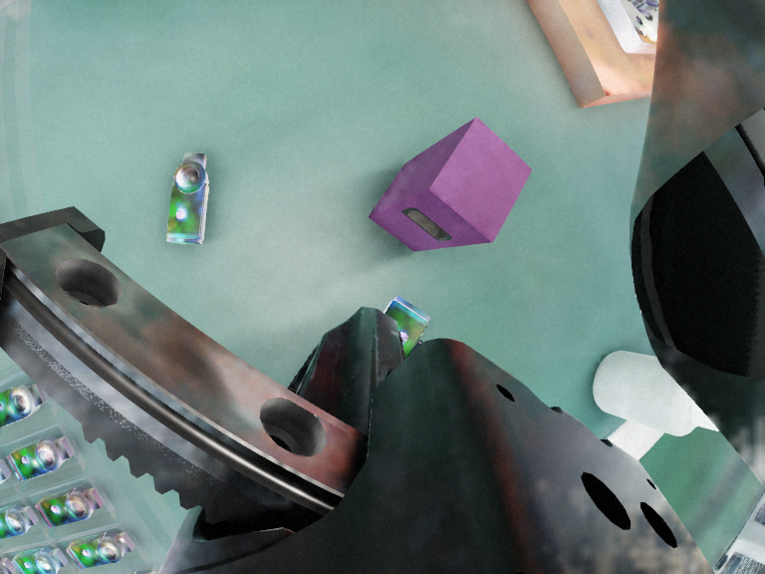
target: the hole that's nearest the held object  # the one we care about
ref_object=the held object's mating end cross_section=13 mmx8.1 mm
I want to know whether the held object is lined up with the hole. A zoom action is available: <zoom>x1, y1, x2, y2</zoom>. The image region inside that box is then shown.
<zoom>370, 210, 550, 390</zoom>
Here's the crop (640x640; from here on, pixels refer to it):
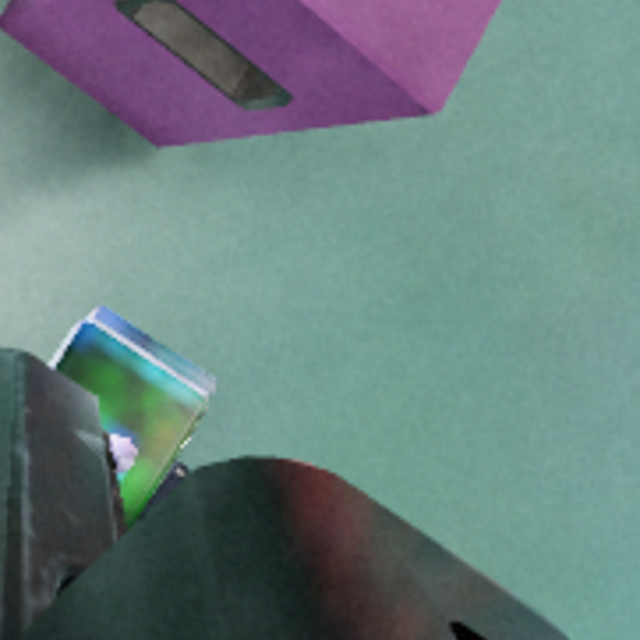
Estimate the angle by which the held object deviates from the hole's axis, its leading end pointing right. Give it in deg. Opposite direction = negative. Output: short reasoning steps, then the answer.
Leading end at (153, 346)
10 mm back along its center line: (89, 446)
If it were straight, that would be at (90, 447)
The difference has a component of 1.4 px left
At about 11.95 px/mm, that's 1.4 / 11.95 = 0.1 mm
Its rear end leans asin(0.1 / 10) = 1° that way, so its leading end points right
So: 1
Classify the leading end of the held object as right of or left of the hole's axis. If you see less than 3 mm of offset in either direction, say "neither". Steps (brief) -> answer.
Leading end at (153, 346), hole at (204, 52)
Gap along the axis ≈ 24.2 mm
Pushed straight in, it lands at (294, 114)
Its miss has a component of 109.5 px right
Scale that way ≈ 11.39 px/mm
Offset = 109.5 / 11.39 = 9.6 mm
So: right
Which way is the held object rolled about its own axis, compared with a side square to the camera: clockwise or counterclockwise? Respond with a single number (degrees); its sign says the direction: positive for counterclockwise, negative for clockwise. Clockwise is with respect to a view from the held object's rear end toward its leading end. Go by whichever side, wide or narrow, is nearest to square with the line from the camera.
-5
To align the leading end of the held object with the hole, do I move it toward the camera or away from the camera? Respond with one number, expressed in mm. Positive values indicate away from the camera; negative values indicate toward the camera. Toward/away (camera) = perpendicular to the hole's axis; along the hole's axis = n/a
-1.2
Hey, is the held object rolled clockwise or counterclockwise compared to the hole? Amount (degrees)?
counterclockwise, 17°
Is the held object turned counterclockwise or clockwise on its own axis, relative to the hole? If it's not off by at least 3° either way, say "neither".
counterclockwise
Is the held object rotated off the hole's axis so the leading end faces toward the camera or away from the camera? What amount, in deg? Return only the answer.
0°
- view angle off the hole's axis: 70°
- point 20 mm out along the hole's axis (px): (84, 242)
